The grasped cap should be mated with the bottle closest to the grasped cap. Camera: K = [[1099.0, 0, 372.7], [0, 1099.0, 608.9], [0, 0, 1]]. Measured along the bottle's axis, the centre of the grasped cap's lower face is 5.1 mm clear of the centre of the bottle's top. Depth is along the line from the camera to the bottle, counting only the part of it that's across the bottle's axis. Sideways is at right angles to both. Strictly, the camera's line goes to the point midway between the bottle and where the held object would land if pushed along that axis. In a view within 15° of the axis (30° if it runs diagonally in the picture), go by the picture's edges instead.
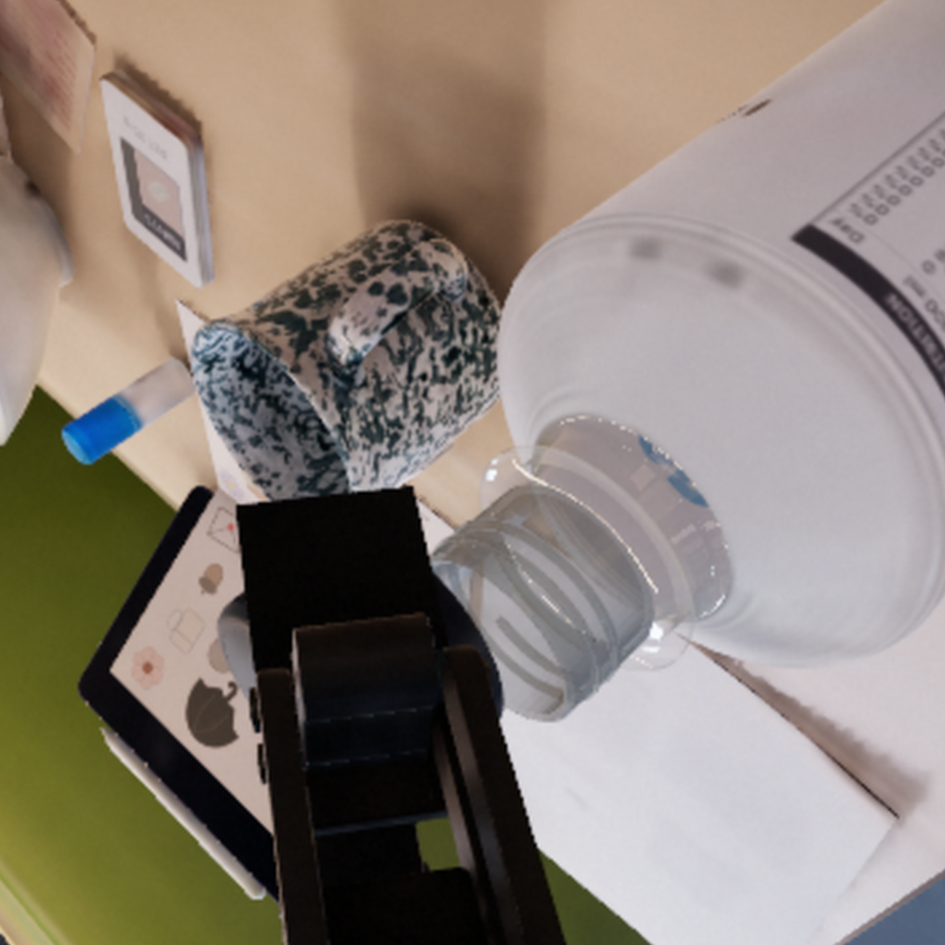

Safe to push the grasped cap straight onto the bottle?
Not yet. Move the grasped cap 8 mm toward the bottom of the picture and 3 mm to the near side. Then slide it straight on.
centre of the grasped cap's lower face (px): (409, 626)
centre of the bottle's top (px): (489, 642)
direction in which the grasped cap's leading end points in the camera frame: [0.72, -0.59, 0.37]
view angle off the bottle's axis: 65°
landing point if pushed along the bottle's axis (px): (439, 601)
